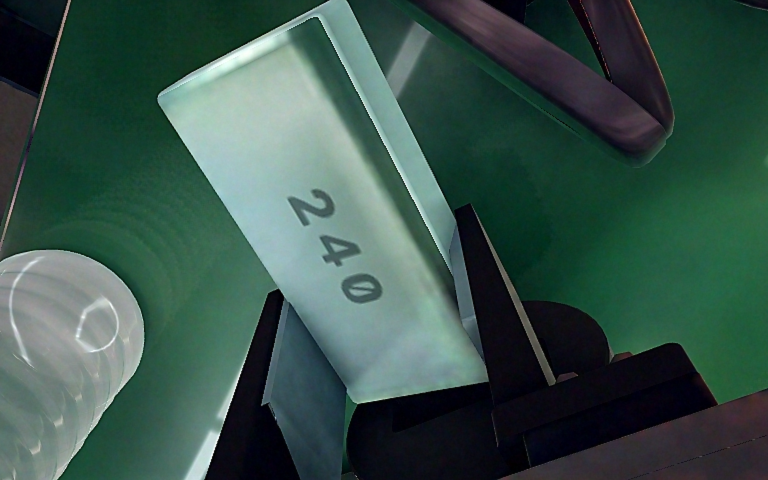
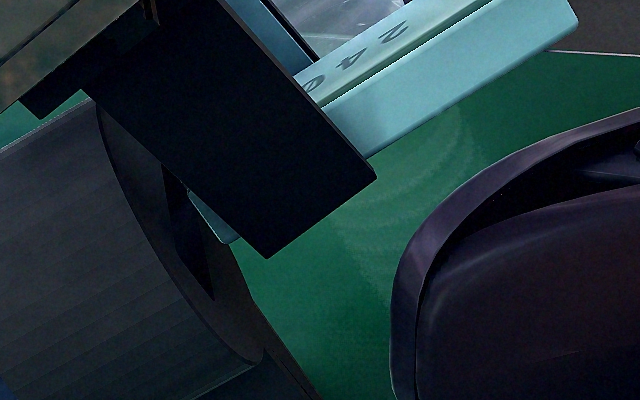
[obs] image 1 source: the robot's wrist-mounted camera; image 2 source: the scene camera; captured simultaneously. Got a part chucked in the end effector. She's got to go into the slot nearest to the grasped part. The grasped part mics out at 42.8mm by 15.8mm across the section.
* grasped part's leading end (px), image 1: (433, 373)
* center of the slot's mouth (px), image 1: (468, 384)
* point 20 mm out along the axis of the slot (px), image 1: (434, 323)
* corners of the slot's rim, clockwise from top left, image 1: (394, 394), (543, 335), (554, 372), (391, 434)
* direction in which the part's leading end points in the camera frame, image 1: [0.45, 0.81, 0.38]
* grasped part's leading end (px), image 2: (208, 189)
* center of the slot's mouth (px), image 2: (185, 224)
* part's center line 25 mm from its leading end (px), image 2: (298, 133)
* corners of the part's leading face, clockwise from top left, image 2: (195, 137), (230, 186), (223, 249), (182, 193)
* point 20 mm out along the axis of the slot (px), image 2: (260, 182)
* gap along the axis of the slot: 7.8 mm
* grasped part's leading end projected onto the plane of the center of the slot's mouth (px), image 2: (180, 206)
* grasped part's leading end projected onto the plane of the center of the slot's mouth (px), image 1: (446, 396)

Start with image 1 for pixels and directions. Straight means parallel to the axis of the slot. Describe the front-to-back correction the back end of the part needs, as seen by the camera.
Leaning away from the camera

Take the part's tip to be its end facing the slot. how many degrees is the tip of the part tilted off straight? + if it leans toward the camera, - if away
-4°

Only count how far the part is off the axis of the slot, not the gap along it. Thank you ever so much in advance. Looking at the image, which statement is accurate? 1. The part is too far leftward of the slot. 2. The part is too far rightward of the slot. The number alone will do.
1

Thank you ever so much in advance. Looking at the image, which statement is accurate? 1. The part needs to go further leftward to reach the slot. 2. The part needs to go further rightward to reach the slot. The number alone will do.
2

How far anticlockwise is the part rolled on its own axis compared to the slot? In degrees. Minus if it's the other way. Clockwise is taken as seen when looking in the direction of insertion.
-16

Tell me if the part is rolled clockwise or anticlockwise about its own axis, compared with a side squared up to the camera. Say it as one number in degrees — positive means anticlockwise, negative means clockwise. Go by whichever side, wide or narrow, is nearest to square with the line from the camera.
-32

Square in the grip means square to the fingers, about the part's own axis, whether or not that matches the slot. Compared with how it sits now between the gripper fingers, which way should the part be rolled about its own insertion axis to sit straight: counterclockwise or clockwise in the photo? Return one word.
counterclockwise

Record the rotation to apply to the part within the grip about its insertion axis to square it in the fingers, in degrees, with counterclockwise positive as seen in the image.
+15°
